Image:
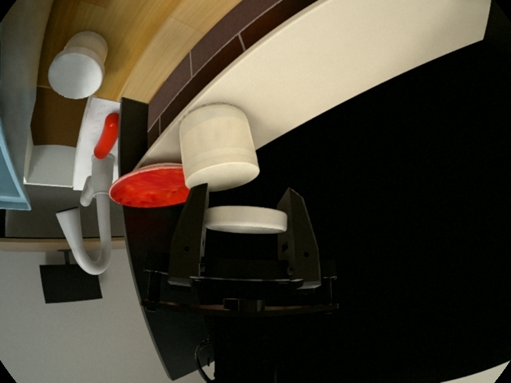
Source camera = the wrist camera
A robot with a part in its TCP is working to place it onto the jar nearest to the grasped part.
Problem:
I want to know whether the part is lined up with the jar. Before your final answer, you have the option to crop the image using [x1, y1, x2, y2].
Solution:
[140, 60, 340, 260]
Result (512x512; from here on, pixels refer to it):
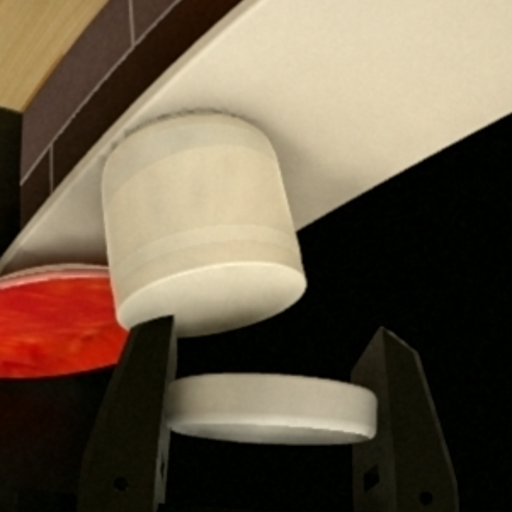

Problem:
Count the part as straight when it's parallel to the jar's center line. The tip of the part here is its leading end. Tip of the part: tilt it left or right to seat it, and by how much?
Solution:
Left by 15.1°

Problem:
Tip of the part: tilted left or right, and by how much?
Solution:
Right by 15.1°

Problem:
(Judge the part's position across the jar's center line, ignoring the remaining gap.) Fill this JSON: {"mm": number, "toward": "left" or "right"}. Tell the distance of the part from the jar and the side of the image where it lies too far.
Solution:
{"mm": 8.3, "toward": "right"}

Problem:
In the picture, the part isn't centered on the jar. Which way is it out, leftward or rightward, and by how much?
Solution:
Rightward, 8.3 mm

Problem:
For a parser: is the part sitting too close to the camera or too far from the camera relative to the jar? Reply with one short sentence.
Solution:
It is too far from the camera.

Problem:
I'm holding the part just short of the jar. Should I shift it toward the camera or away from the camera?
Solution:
I should shift it toward the camera.

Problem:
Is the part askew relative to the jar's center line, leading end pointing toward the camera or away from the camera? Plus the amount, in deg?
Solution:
away, 0.4°

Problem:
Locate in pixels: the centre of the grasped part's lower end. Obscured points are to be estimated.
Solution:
x=271, y=395

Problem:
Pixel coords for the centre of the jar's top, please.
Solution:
x=212, y=306

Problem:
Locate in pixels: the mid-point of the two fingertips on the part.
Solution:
x=272, y=342

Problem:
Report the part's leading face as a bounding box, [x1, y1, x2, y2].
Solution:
[167, 373, 376, 410]

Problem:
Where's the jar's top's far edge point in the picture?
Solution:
x=221, y=332

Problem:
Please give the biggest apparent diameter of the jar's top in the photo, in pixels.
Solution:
192 px

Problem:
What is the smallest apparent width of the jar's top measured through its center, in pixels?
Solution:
65 px

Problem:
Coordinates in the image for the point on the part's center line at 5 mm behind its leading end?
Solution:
x=270, y=418

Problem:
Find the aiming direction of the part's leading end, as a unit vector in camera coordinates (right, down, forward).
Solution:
[0.04, -0.96, 0.27]

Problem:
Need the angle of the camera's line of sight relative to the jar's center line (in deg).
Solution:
70.7°

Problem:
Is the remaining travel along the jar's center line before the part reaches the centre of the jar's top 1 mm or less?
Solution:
no

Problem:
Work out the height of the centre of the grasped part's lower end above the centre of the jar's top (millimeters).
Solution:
18.5 mm

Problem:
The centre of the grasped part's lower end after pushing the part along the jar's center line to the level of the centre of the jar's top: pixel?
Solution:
x=254, y=315
